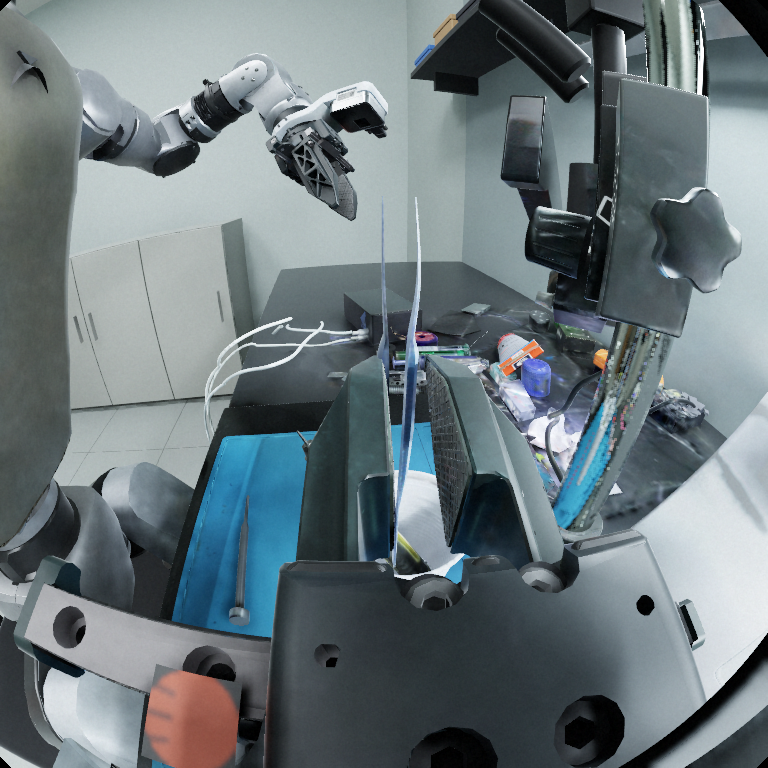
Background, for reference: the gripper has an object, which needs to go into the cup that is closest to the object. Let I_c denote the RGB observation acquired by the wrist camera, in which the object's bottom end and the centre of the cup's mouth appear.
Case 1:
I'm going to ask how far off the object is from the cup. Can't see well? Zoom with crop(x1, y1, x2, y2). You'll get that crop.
crop(180, 418, 530, 768)
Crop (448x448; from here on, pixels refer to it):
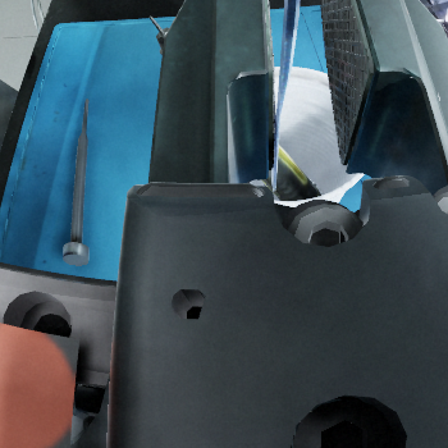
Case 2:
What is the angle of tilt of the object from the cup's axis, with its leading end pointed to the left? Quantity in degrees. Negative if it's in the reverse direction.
0.2
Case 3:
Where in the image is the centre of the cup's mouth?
[286, 127]
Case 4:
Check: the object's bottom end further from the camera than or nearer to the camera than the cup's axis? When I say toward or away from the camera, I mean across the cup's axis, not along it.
Nearer
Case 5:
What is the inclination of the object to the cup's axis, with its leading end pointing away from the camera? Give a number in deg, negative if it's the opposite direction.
-1.0
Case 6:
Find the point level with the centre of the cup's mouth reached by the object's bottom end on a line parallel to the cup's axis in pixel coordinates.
[274, 185]
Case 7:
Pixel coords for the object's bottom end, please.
[274, 182]
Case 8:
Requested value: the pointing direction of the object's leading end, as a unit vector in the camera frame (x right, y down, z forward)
[0.00, 0.88, 0.48]
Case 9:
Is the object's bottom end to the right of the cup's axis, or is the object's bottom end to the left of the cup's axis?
Left
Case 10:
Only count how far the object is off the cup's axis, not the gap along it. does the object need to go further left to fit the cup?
no
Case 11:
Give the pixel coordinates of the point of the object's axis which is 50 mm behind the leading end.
[277, 78]
